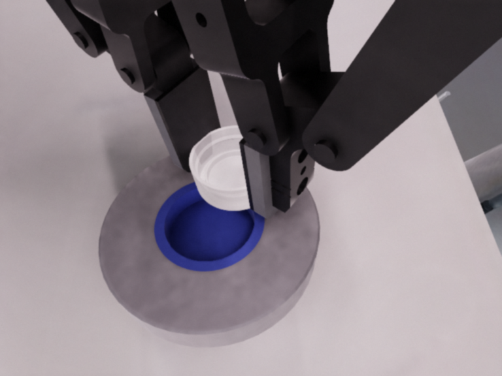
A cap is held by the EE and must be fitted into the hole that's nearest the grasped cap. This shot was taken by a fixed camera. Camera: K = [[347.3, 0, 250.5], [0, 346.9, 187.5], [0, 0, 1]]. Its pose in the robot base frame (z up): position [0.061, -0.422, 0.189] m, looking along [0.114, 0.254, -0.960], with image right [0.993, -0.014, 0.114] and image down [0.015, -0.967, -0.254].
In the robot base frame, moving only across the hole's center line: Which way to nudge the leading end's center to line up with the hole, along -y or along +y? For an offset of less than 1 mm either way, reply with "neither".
-y

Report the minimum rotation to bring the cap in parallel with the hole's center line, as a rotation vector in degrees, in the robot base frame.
[0, 1, -1]

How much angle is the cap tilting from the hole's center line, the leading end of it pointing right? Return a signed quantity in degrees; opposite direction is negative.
1.5

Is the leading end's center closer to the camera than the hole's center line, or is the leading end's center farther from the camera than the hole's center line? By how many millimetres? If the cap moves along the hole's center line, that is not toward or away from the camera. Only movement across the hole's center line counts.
farther, 15.8 mm

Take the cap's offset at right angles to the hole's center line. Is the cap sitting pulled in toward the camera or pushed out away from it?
Pushed out away from the camera, 15.8 mm.

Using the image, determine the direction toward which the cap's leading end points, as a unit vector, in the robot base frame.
[0.17, -0.40, -0.90]

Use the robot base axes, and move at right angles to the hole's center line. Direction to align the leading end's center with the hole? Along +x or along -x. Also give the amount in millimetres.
-x, 10.6 mm

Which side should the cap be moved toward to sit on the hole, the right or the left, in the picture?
left

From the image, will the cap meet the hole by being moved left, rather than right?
Yes

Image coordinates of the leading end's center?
(237, 178)

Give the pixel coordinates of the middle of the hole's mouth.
(209, 220)

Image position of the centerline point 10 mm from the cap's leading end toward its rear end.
(234, 161)

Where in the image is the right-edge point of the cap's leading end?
(276, 171)

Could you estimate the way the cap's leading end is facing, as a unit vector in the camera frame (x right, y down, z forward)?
[0.07, 0.62, 0.78]

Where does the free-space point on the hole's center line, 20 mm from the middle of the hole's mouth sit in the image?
(201, 185)

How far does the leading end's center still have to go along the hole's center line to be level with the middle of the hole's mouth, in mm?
2.0 mm

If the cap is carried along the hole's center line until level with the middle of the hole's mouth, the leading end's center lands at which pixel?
(237, 181)
